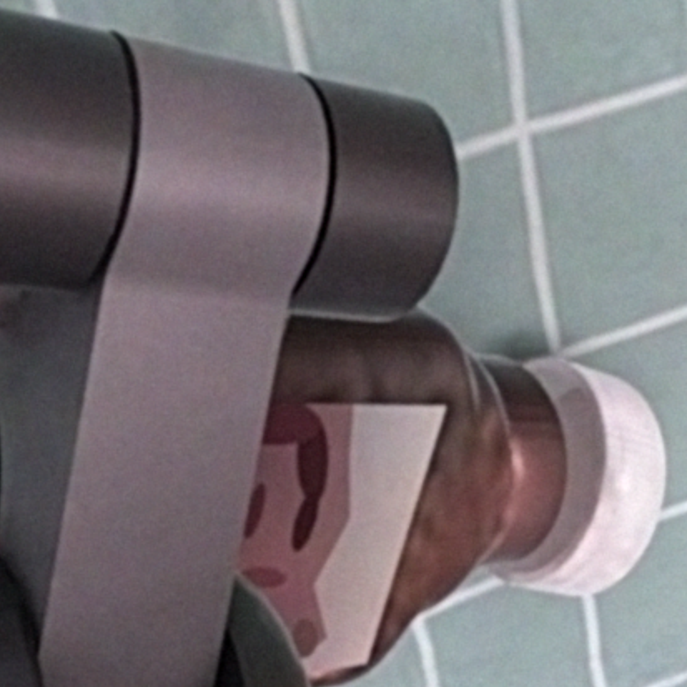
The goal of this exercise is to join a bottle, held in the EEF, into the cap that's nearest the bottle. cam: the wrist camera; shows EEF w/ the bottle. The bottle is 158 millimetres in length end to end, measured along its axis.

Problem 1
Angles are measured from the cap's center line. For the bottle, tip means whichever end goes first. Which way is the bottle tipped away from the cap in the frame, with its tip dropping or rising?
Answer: rising
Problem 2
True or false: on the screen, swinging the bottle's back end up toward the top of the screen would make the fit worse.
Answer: False
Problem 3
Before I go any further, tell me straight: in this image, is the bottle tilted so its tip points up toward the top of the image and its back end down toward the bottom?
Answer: Yes
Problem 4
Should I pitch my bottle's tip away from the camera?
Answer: No.
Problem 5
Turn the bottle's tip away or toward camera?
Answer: toward
